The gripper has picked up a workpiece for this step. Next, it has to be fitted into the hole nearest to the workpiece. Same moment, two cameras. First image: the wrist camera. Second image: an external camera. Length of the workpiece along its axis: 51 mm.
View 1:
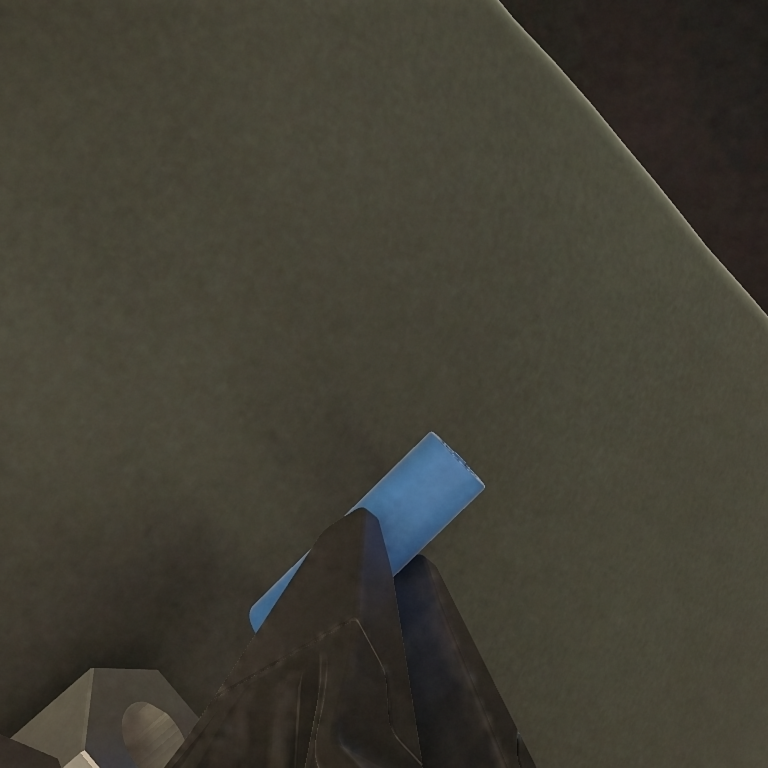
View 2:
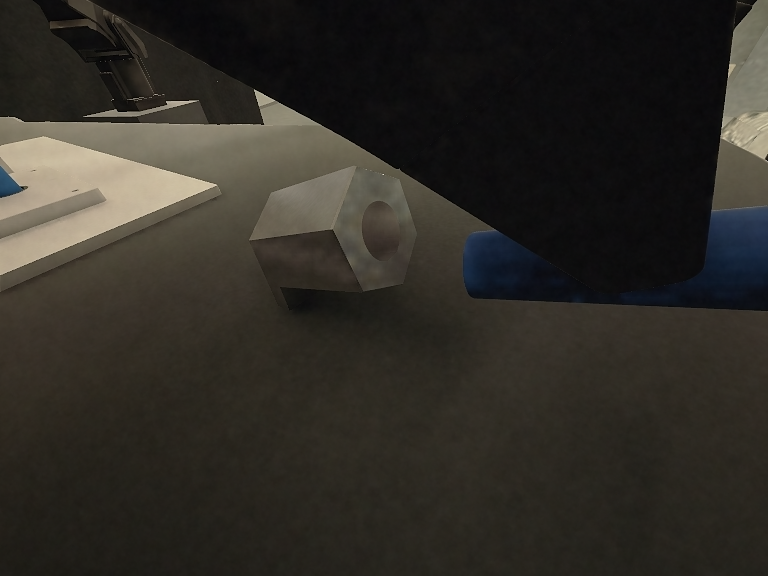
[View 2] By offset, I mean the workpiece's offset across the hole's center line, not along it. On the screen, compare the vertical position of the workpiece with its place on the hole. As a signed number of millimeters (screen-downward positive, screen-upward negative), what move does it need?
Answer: -9.6 mm
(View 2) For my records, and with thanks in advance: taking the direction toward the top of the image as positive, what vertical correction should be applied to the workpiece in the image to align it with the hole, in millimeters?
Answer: +9.6 mm
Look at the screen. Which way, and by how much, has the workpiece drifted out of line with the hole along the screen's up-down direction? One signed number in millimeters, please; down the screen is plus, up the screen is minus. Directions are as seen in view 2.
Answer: +9.6 mm
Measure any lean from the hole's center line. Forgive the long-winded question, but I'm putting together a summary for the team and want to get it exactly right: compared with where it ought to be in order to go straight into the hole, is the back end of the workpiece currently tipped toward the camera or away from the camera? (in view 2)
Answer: Away
